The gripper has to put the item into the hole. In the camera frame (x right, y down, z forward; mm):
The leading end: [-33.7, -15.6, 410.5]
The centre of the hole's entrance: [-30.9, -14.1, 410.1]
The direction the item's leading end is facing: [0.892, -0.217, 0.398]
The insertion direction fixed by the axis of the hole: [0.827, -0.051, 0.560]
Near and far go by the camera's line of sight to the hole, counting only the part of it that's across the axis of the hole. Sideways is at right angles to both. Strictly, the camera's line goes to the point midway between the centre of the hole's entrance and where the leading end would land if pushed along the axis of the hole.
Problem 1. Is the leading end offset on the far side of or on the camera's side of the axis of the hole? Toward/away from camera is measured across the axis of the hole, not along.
far side

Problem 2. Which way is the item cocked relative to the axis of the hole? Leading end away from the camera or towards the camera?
towards

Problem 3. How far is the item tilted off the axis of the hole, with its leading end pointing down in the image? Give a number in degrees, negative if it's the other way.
-10

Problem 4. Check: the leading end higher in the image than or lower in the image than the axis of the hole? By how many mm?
higher, 2 mm
